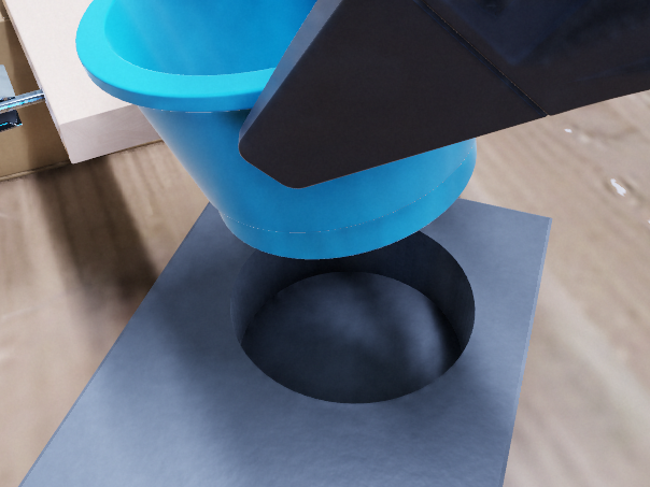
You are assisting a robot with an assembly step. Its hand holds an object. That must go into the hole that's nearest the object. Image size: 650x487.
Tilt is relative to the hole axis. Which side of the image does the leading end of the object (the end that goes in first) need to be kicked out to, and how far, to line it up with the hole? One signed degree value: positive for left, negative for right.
13°

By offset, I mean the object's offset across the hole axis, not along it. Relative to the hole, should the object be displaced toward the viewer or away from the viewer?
Away from the viewer

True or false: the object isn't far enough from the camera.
True

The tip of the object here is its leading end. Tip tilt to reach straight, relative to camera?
2° away from the camera.

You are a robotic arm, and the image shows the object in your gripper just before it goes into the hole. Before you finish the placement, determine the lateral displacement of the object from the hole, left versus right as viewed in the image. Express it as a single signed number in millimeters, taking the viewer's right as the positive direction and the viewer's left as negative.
-2.8 mm
